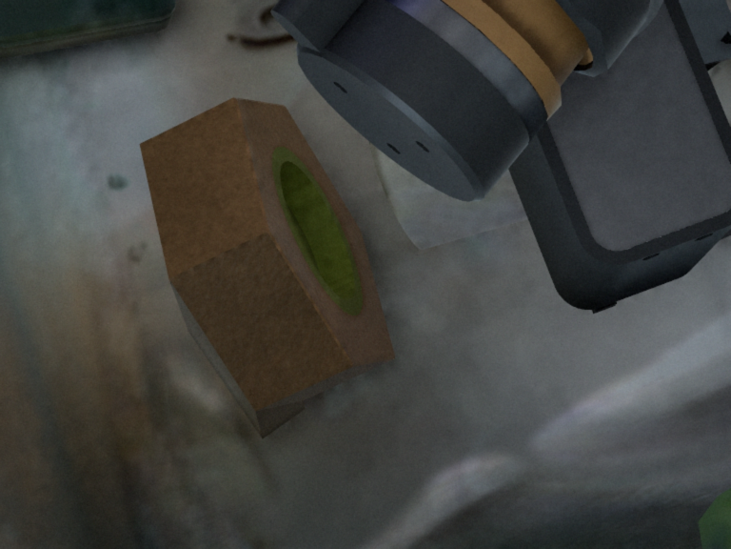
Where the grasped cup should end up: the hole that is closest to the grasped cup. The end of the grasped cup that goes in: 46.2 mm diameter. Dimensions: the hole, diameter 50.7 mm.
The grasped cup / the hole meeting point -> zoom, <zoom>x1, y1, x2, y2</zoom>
<zoom>210, 110, 480, 380</zoom>
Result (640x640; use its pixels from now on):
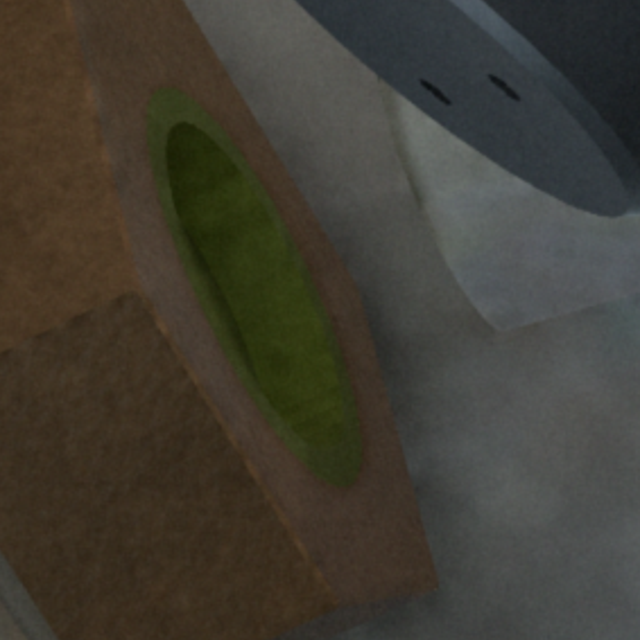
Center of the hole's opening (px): (255,286)
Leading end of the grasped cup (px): (442,187)
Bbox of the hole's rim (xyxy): [165, 122, 343, 450]
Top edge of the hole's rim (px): (177,121)
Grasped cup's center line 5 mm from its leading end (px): (474,173)
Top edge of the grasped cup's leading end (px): (379,41)
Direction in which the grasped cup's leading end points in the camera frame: [-0.90, 0.38, 0.21]
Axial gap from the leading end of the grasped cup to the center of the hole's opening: 29 mm
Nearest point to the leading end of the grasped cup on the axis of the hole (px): (442,197)
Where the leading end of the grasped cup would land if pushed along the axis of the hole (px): (256,275)
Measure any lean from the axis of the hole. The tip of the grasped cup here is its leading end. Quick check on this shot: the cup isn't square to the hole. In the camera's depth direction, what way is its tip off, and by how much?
Toward the camera, 2°
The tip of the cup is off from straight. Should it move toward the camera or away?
away
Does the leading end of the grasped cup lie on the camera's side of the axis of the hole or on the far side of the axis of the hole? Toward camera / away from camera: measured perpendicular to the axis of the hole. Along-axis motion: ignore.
Far side
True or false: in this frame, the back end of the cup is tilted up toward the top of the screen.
False
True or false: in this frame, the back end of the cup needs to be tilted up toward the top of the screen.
True
